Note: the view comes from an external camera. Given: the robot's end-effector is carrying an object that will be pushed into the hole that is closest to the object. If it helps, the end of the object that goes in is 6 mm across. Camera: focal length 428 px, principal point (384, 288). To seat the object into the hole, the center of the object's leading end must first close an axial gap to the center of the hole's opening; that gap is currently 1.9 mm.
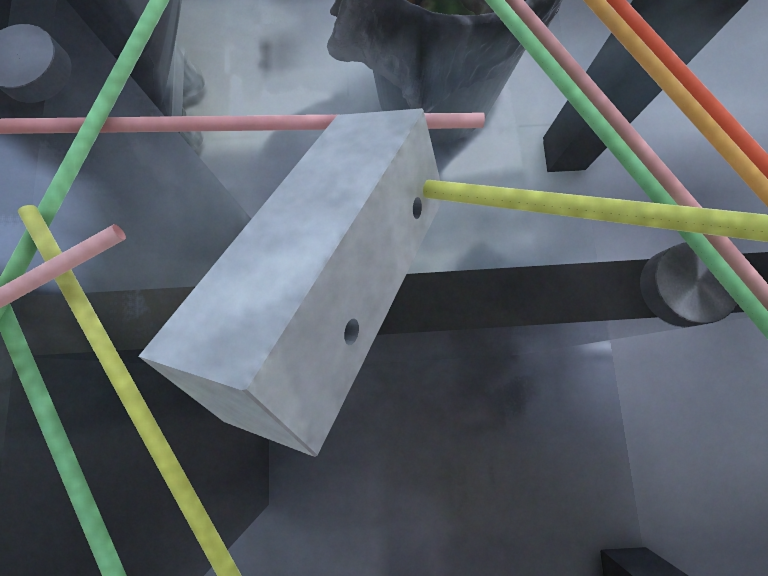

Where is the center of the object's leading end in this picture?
(427, 189)
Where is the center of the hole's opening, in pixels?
(417, 208)
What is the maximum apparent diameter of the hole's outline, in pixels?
22 px
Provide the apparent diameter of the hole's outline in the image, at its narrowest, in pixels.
9 px
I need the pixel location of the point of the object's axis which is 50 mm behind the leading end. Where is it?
(590, 207)
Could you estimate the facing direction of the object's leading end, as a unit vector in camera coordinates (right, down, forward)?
[-0.83, -0.22, 0.51]
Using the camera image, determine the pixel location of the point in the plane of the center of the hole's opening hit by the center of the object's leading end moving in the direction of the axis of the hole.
(421, 188)
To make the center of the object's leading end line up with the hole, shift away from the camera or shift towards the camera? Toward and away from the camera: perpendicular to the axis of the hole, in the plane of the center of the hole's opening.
towards
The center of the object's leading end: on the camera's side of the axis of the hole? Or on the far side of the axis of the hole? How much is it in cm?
far side, 0.30 cm
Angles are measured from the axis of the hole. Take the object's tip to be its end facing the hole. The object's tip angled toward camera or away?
away
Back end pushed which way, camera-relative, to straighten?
Away from the camera.
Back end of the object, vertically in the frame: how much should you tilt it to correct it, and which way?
5°, up
